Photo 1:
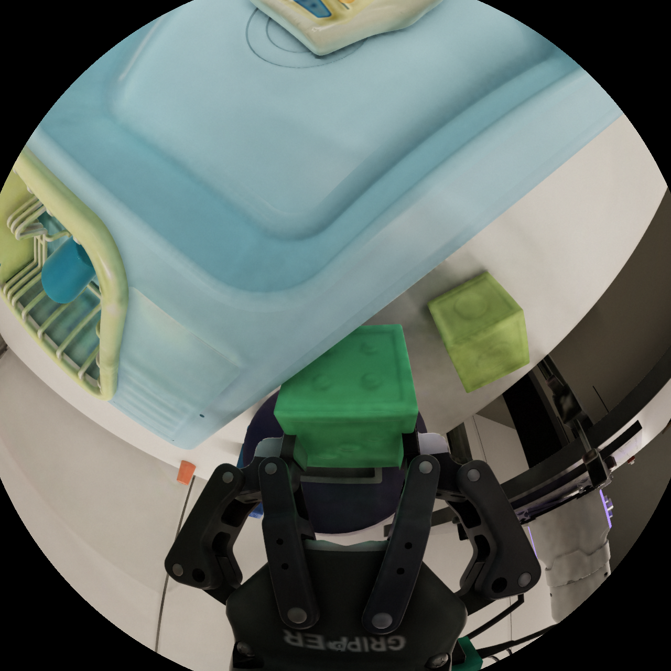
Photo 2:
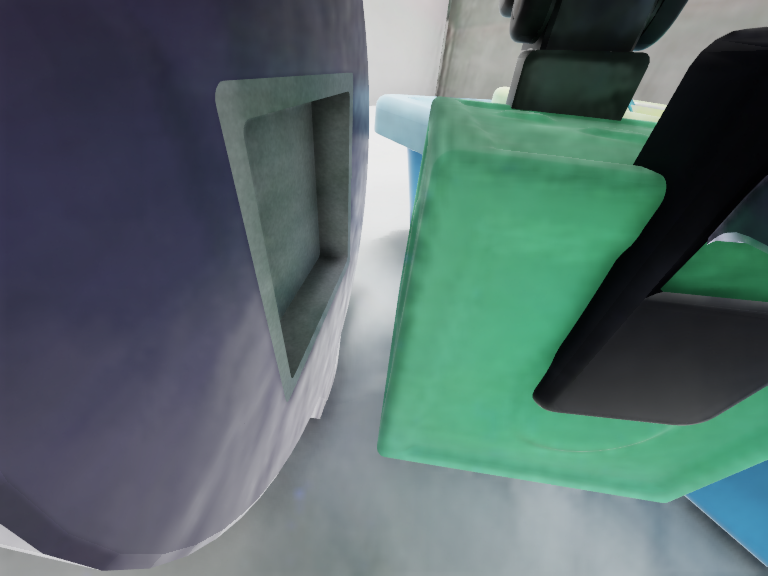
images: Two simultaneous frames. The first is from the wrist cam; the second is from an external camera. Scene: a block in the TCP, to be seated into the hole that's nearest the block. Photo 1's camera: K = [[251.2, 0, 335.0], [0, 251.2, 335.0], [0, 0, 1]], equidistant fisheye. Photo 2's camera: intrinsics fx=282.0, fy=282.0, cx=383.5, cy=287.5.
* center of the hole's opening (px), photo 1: (332, 438)
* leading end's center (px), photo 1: (355, 426)
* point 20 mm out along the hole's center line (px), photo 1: (329, 423)
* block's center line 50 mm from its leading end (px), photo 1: (349, 368)
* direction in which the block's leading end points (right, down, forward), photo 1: [0.11, 0.78, 0.61]
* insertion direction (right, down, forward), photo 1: [0.10, 0.78, 0.62]
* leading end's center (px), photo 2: (405, 262)
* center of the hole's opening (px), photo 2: (322, 227)
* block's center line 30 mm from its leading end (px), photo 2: (552, 285)
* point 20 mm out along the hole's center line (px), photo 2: (397, 238)
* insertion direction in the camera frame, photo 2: [-0.99, -0.16, 0.06]
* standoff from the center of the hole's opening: 23 mm
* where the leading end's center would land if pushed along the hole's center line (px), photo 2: (297, 245)
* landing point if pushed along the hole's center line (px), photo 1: (356, 443)

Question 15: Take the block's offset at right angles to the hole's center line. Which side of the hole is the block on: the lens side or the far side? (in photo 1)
the lens side

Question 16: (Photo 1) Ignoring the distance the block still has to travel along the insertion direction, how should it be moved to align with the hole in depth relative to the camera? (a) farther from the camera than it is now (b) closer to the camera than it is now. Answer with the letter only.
a

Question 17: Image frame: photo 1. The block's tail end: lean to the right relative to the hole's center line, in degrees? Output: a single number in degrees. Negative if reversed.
-0.6

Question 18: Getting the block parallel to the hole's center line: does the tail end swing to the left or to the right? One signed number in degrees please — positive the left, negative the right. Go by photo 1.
-0.6

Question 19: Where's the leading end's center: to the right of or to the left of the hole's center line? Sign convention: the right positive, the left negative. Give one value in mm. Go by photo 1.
15

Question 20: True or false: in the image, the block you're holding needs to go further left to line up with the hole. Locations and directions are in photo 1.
True

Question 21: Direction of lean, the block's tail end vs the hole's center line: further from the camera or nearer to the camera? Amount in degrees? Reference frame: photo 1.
further, 0.7°

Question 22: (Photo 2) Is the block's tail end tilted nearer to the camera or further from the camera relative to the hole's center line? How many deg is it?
further, 0.9°
